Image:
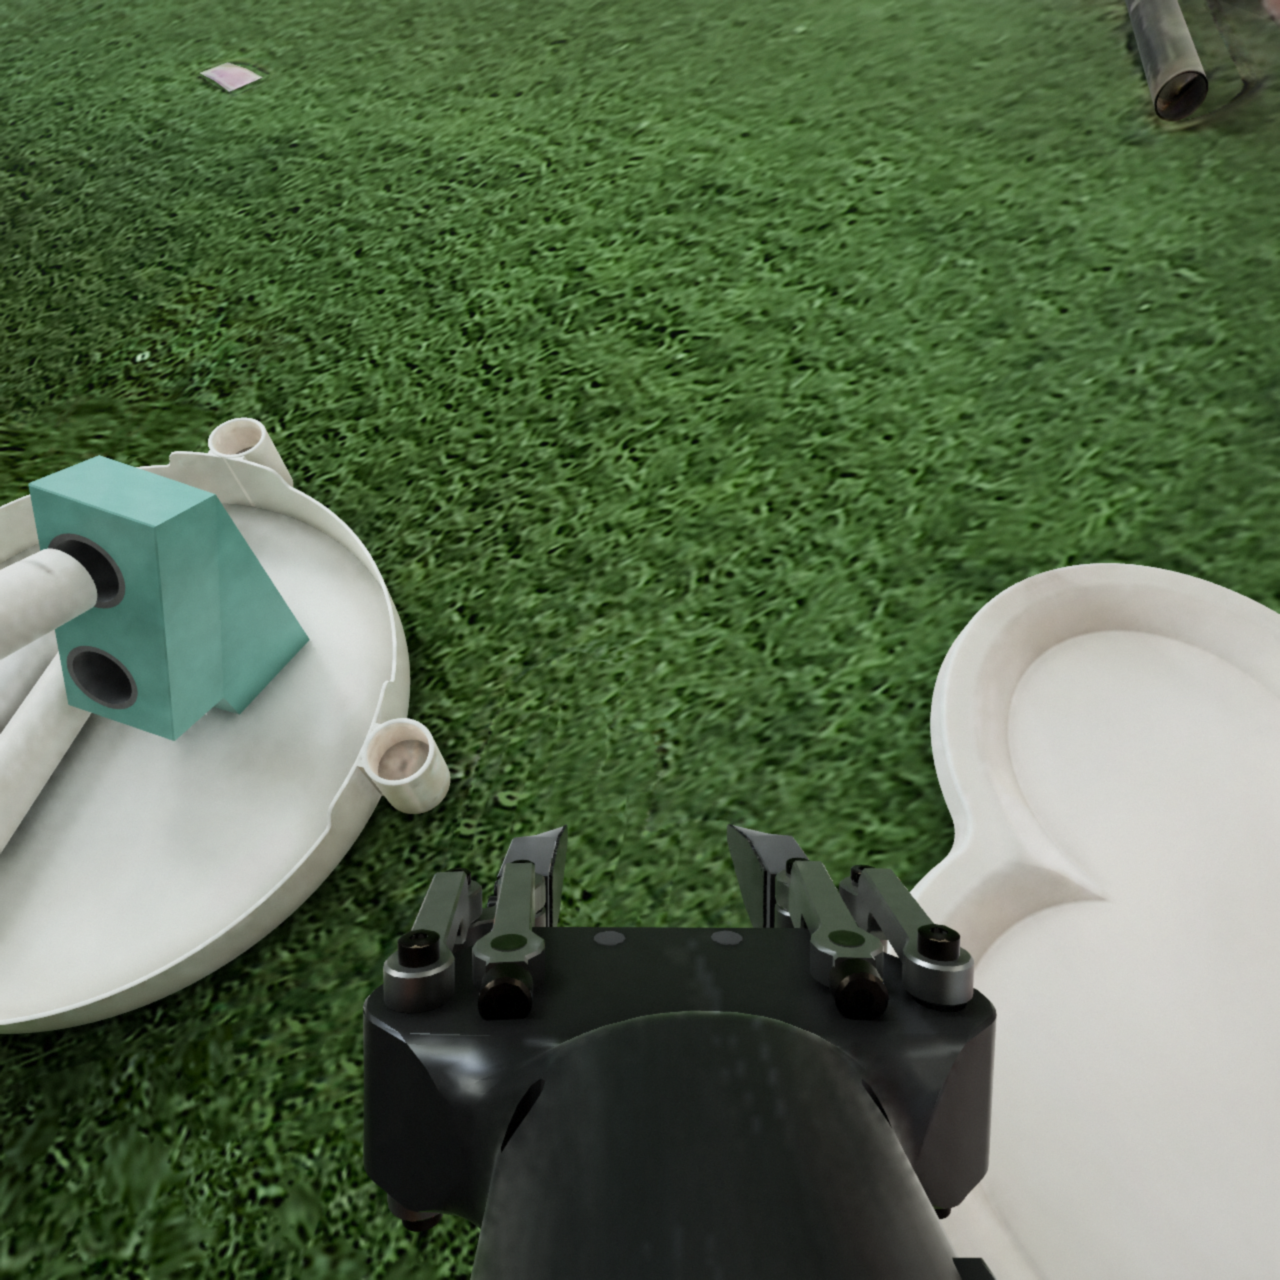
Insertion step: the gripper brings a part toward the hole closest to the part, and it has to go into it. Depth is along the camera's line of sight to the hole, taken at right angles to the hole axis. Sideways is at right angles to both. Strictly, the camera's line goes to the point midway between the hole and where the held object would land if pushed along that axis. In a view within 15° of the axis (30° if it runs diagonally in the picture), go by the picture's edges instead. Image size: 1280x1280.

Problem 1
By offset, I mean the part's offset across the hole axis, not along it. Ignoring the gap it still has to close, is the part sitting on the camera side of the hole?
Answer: No

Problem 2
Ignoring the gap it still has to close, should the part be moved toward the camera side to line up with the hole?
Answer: Yes

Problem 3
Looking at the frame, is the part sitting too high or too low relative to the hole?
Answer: Too high

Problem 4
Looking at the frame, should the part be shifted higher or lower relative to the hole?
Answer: Lower

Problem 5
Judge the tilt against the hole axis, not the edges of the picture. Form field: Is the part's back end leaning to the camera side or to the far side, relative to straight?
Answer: The back end leans 3° to the far side.

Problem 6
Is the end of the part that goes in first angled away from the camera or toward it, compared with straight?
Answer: toward

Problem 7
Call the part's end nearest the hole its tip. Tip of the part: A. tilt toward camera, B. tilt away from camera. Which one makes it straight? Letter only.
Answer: B
